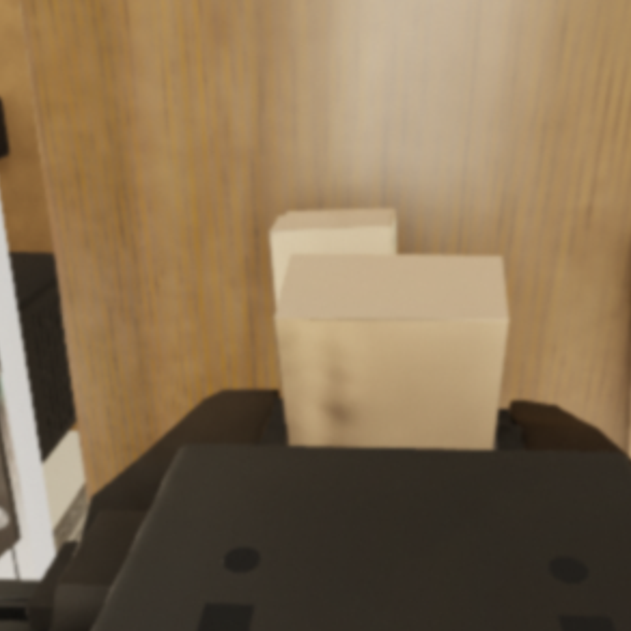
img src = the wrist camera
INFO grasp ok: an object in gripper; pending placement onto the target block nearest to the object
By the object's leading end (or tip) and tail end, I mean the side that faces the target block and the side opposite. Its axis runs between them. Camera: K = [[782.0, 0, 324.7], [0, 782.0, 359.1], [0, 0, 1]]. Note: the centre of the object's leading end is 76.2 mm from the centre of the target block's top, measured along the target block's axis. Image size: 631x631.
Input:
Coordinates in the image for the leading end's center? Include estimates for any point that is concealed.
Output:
(389,419)
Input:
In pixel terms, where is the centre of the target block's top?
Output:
(336,345)
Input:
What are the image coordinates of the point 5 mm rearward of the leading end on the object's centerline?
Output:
(389,442)
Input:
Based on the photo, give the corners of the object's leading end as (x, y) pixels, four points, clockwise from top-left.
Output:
(286,252), (502,253), (466,544), (309,539)
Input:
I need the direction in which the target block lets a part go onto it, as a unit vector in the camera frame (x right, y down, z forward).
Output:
[0.08, -0.40, 0.91]
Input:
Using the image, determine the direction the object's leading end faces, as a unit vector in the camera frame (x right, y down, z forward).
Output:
[0.07, -0.63, 0.77]
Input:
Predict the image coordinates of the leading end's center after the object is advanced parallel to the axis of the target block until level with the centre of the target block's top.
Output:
(390,274)
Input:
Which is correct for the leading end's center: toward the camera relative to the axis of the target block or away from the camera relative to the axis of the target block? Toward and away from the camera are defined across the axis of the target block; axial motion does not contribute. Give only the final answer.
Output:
toward
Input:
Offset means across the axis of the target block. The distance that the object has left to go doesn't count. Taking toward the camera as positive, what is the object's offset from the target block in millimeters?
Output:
20 mm
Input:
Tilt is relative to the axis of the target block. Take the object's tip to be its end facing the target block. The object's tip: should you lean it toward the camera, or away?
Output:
away
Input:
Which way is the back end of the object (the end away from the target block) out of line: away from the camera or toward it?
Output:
Away from the camera
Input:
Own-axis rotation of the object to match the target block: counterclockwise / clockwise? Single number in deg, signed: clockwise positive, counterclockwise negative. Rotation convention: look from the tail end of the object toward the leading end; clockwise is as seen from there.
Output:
-2
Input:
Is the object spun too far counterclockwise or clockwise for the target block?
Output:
Clockwise
